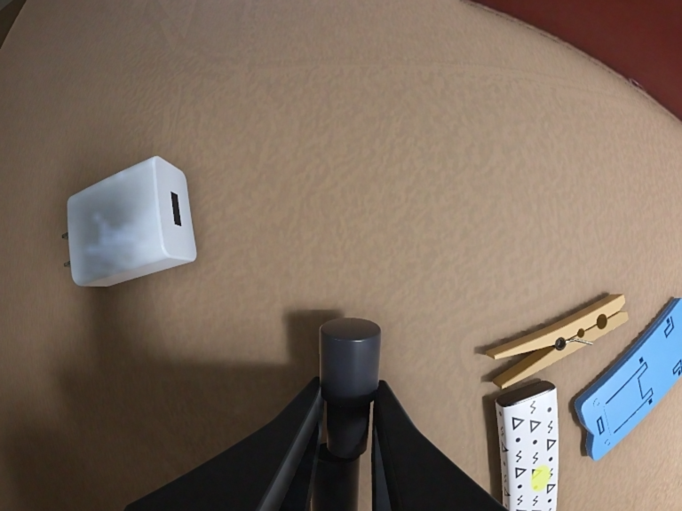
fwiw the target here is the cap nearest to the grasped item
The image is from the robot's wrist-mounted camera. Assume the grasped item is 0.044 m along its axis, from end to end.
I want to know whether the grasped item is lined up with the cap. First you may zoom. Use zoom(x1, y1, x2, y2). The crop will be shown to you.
zoom(250, 270, 450, 470)
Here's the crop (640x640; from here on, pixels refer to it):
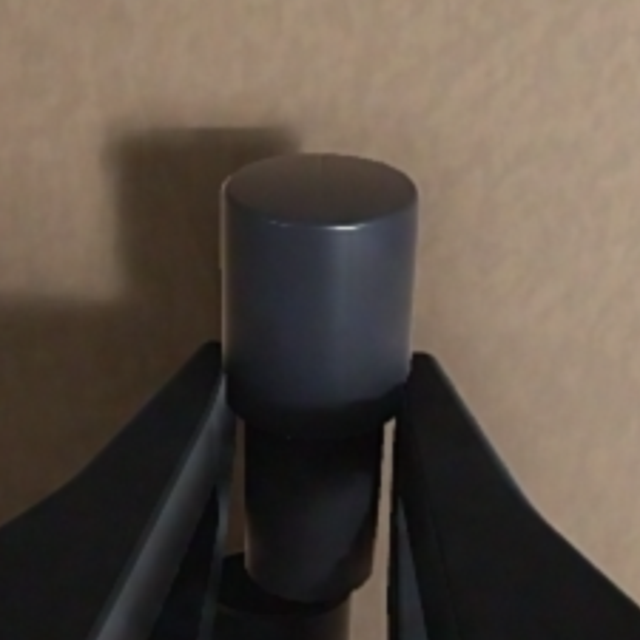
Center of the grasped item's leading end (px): (309, 559)
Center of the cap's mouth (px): (271, 580)
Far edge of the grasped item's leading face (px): (309, 520)
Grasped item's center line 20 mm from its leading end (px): (314, 407)
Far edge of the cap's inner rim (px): (273, 550)
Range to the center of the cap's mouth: 12.3 cm
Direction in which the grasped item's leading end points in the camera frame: [-0.02, 0.99, 0.15]
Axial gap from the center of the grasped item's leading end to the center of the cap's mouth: 4.3 mm
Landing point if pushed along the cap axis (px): (309, 593)
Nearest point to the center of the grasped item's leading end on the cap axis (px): (271, 547)

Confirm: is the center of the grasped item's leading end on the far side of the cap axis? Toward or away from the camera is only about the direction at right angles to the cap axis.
No

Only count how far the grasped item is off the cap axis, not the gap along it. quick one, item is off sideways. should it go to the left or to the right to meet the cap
to the left

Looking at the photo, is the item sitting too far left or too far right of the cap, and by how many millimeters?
Too far right, 4.0 mm

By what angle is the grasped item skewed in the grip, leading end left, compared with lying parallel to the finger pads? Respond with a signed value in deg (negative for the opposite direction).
-1

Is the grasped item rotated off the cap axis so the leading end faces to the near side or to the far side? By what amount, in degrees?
14 deg to the far side
